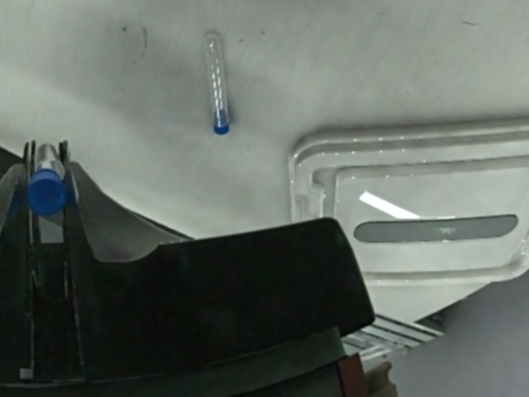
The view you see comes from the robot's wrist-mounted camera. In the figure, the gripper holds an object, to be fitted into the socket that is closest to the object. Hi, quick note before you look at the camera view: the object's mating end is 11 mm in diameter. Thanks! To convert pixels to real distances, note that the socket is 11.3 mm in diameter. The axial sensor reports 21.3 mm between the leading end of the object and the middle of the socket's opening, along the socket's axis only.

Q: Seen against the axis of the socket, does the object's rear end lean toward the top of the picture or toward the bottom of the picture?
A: Down

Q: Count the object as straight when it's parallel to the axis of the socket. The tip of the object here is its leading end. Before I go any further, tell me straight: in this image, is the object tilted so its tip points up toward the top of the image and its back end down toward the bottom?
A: Yes

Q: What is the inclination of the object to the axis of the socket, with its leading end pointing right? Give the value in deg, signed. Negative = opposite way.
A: -0.2

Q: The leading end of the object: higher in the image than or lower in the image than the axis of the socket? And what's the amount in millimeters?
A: Higher, 0.3 mm
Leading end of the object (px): (45, 181)
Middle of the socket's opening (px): (49, 172)
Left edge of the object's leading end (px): (30, 181)
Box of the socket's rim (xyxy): [36, 159, 63, 185]
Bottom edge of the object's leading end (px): (45, 195)
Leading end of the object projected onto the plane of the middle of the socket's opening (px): (44, 171)
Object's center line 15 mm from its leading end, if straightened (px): (46, 189)
